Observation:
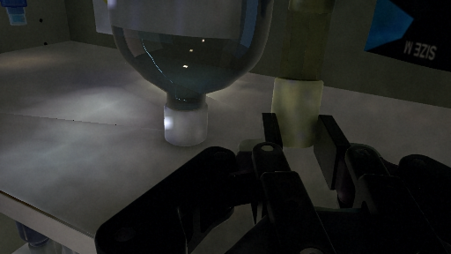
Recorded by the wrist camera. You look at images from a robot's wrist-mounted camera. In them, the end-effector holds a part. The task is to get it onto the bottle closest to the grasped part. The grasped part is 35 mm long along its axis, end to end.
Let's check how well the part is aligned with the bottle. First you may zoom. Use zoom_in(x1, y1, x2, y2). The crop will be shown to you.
zoom_in(240, 40, 380, 180)
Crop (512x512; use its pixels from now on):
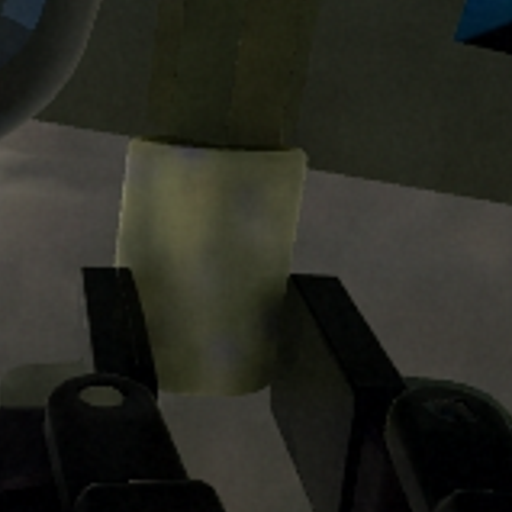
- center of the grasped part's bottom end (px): (217, 142)
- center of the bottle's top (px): (220, 125)
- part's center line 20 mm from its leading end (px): (202, 280)
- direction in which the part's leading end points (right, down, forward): [0.05, -0.97, -0.24]
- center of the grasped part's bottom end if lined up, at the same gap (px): (217, 143)
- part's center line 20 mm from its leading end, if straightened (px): (197, 271)
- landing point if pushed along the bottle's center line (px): (220, 124)
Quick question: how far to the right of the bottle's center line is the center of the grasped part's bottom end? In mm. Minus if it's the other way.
0
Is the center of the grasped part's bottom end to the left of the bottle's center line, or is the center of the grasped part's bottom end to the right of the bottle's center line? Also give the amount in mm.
0 mm
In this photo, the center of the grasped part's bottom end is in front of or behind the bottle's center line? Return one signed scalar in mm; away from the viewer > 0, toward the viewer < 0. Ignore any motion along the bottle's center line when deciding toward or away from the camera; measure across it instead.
0
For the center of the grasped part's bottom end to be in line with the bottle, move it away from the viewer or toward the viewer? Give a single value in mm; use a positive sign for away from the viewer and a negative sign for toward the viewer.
0
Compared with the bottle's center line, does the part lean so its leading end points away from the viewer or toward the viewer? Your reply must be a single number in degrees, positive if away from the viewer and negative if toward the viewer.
+11
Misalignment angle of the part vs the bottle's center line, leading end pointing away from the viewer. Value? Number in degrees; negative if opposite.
+11
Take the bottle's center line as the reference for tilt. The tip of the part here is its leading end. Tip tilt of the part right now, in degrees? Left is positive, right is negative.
+2°
